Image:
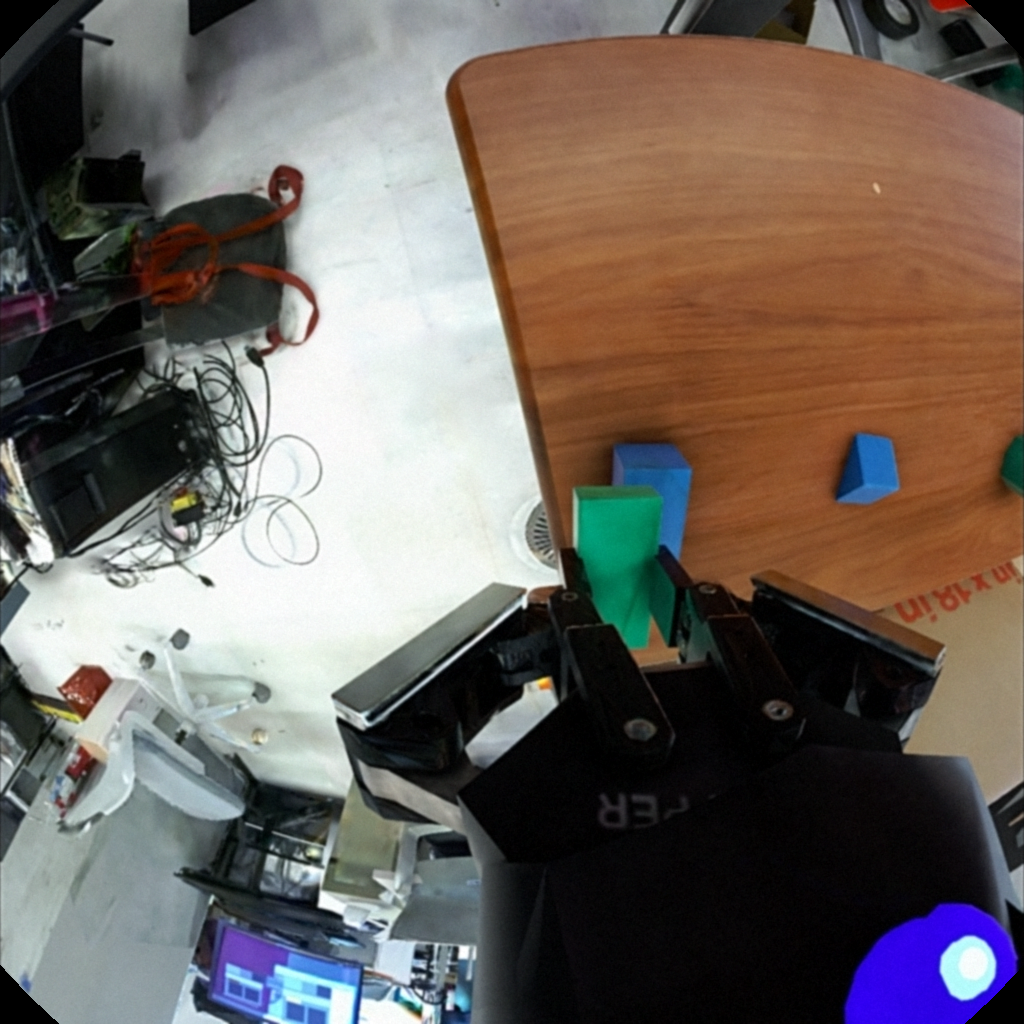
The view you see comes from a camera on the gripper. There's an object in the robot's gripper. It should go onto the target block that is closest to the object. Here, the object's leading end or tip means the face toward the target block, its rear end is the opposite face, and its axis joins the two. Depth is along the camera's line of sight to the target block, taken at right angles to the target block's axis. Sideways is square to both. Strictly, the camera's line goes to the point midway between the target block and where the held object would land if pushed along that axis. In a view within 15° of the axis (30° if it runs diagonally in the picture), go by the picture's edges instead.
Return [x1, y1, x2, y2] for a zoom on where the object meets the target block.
[450, 350, 730, 630]
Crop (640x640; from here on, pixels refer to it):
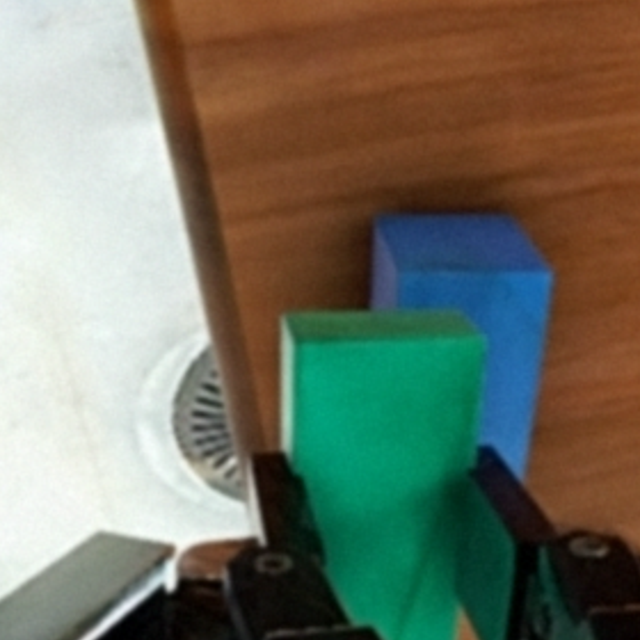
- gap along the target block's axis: 30 mm
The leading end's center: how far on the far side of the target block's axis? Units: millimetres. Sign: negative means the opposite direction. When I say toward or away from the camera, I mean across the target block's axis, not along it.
-13
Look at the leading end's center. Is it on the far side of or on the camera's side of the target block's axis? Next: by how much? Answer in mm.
13 mm to the camera's side
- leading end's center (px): (364, 485)
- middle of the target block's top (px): (463, 414)
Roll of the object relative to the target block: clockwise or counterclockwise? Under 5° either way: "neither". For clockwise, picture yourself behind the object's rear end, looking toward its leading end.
neither
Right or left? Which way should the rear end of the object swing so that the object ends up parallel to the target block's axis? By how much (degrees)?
5° left
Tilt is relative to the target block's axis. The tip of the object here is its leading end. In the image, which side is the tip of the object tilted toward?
Left
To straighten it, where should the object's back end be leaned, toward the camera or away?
It should be leaned away from the camera.
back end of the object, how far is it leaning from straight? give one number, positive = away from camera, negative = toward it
-7°
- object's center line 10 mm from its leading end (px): (375, 514)
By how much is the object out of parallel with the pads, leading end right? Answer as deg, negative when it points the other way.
-1
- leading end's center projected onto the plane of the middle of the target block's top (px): (343, 393)
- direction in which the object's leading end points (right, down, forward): [0.01, -0.34, 0.94]
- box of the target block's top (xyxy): [377, 270, 555, 540]
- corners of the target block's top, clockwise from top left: (398, 272), (555, 270), (515, 535), (377, 540)
